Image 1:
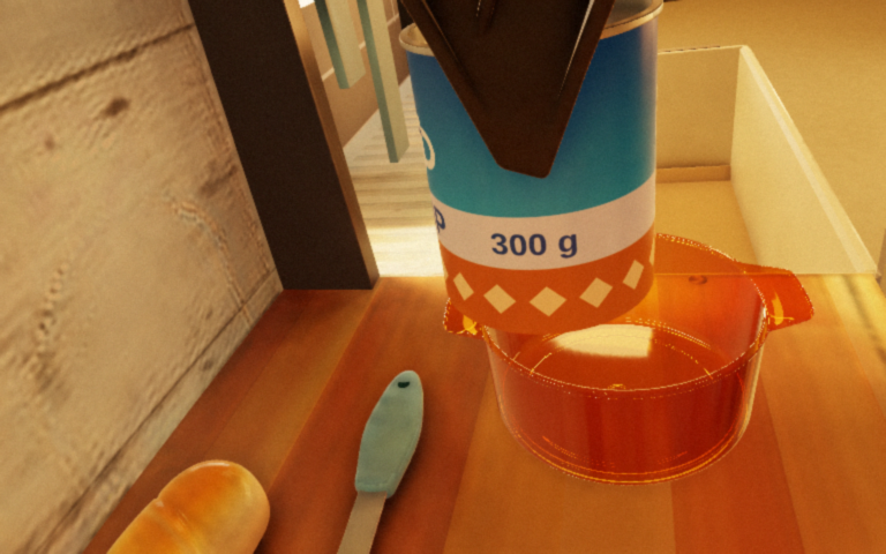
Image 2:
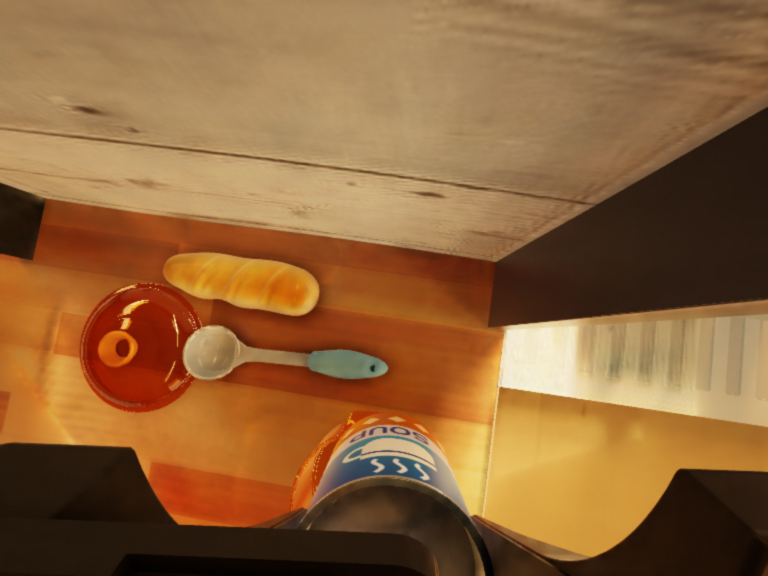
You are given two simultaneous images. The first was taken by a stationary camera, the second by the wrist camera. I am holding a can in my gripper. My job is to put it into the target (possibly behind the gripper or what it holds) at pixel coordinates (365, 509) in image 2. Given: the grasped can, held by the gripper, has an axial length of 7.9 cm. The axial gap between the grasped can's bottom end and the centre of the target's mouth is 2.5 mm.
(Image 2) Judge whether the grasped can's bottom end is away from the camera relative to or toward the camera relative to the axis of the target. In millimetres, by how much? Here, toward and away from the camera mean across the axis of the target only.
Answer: toward, 21.2 mm
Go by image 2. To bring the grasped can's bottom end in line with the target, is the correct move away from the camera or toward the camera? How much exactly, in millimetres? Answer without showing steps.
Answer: away, 21.2 mm
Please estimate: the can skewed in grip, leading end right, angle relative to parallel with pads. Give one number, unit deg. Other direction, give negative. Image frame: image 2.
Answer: 1
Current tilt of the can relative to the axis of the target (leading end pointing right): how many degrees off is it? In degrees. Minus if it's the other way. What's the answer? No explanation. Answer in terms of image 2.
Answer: -1
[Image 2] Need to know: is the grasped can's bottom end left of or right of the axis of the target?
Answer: right
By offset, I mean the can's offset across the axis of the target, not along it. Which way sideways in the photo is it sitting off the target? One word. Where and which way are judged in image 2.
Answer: right
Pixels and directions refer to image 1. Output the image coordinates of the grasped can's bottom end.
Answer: (547, 274)
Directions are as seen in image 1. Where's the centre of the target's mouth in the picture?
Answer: (616, 298)
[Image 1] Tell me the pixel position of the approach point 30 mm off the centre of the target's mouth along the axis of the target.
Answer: (614, 209)
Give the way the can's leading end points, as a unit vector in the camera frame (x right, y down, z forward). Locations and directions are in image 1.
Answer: [0.15, 0.85, 0.50]
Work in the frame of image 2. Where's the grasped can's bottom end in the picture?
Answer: (388, 474)
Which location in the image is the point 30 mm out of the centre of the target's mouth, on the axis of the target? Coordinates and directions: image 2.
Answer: (359, 546)
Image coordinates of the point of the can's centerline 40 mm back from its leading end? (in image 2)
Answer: (388, 517)
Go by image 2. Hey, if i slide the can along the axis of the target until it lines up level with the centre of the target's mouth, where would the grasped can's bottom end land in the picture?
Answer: (389, 472)
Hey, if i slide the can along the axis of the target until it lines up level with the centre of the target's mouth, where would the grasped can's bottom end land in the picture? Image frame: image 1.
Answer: (547, 281)
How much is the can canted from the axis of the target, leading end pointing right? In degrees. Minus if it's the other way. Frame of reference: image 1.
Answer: 0
